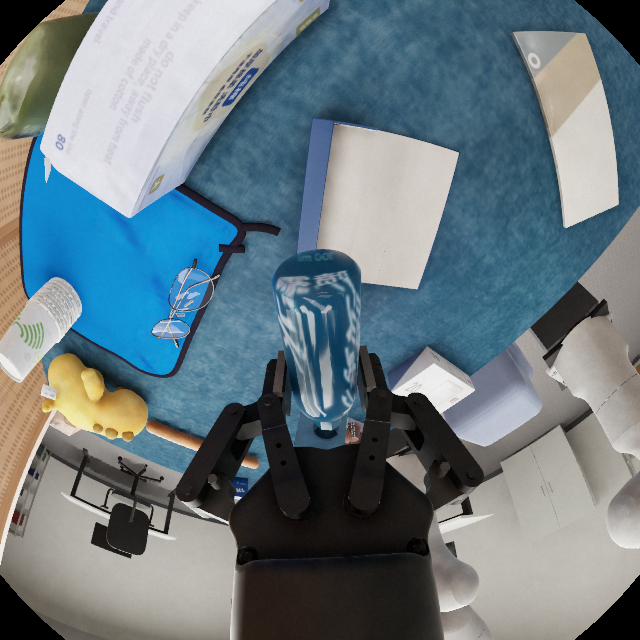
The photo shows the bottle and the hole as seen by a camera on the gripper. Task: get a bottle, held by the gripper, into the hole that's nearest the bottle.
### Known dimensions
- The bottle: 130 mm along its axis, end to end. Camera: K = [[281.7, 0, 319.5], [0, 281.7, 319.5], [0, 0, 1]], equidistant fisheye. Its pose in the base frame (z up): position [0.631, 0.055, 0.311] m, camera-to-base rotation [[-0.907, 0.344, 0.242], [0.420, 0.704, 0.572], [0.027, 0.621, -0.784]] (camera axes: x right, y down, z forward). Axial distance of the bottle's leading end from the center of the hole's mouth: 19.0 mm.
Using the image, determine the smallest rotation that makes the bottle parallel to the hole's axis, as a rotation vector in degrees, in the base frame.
[1, 0, -6]

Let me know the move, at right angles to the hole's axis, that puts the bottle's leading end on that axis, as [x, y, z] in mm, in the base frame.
[-0.1, 0.1, -3.4]

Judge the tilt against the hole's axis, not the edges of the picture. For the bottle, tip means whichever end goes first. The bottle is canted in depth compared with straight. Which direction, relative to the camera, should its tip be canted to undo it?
Toward the camera

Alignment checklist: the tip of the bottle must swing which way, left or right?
left

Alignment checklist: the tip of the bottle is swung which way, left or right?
right

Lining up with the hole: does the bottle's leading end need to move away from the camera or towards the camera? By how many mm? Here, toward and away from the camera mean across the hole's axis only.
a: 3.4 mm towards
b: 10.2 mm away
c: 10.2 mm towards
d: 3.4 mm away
d

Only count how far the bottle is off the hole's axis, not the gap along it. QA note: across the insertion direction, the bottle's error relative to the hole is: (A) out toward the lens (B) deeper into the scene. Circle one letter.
A
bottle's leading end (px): (328, 418)
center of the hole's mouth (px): (326, 427)
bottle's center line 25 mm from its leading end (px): (326, 400)
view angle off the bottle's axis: 30.5°
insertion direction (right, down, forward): [-0.05, 0.78, 0.62]
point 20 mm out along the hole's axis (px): (328, 414)
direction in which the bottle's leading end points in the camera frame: [0.06, 0.77, 0.63]
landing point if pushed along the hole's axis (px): (326, 430)
